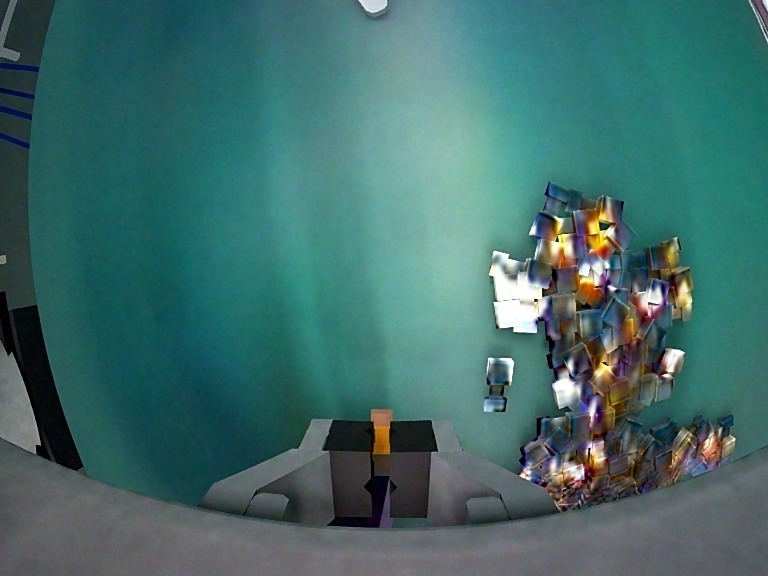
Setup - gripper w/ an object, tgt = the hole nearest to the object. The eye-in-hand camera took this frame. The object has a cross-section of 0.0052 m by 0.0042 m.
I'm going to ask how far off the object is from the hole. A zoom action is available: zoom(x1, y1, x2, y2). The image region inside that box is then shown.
zoom(310, 380, 480, 550)
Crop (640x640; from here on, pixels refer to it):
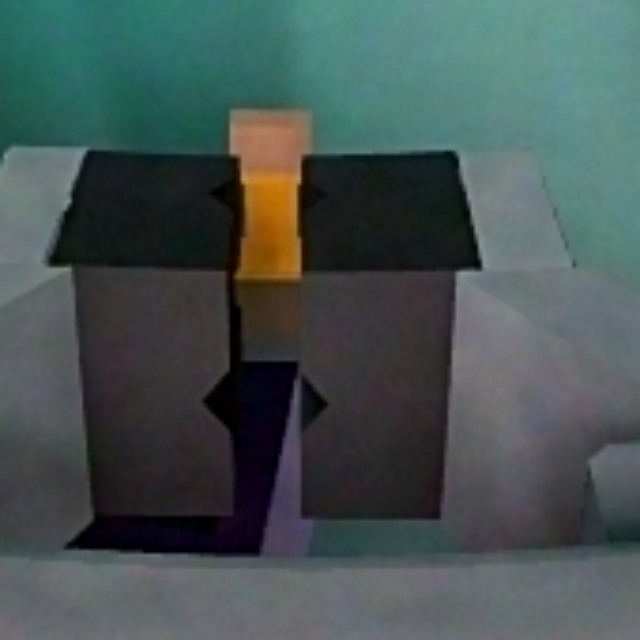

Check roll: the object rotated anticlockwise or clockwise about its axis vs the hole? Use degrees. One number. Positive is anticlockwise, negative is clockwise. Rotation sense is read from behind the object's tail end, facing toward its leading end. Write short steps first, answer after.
Across its leading end, its midline runs from (233, 341) to (311, 342)
Matched to the hole, that would run from (233, 338) to (311, 345)
So it's rolled about 8° anticlockwise
Answer: 8

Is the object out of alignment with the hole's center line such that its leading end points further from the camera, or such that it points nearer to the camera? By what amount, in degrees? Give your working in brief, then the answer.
Leading end at (272, 342)
10 mm back along its center line: (271, 221)
If it were straight, that would be at (269, 244)
The difference has a component of 26.3 px further from the camera
At about 11.5 px/mm, that's 26.3 / 11.5 = 2.3 mm
Its tail end leans asin(2.3 / 10) = 13° that way, so its leading end points nearer to the camera
Answer: Nearer, 13°

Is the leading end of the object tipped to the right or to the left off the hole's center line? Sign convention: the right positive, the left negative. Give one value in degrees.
-2

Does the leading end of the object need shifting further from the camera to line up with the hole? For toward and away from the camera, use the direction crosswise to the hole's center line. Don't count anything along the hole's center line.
No

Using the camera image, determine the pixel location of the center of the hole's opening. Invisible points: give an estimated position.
(182, 501)

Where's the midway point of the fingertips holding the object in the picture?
(272, 237)

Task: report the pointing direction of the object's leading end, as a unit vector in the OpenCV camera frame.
[0.01, 0.98, 0.18]

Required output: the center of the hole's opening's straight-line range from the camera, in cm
10.8 cm

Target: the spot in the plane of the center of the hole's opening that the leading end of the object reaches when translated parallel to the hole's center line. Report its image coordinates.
(276, 470)
